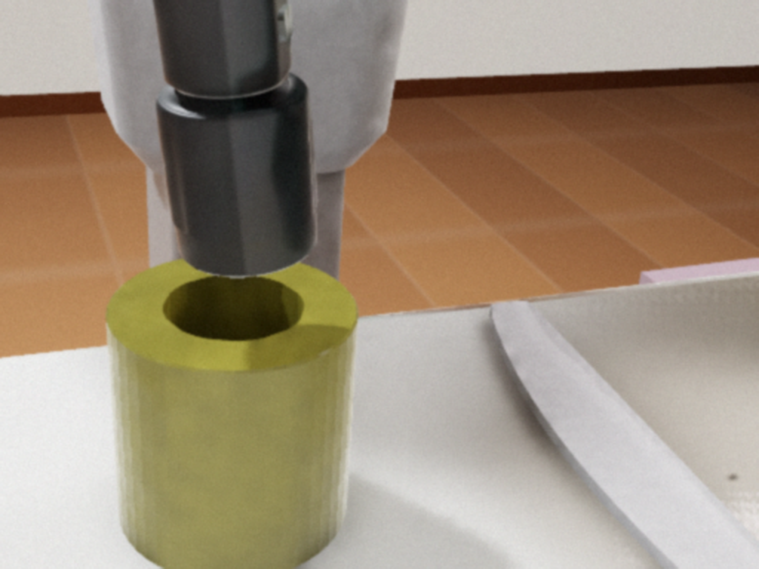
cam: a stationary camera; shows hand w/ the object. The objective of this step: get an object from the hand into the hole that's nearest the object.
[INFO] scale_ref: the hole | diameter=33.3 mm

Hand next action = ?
Tilt the object's upper end 6 degrees right and 3 degrees away from the camera, pivoting on its leading end. Shift the object 3 mm left and 9 mm away from the camera. Then push it straight in.
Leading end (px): (248, 243)
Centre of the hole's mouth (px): (234, 305)
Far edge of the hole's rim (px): (234, 274)
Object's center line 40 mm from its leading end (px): (229, 68)
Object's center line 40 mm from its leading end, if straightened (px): (250, 64)
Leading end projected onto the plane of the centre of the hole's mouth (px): (248, 324)
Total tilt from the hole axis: 7 degrees
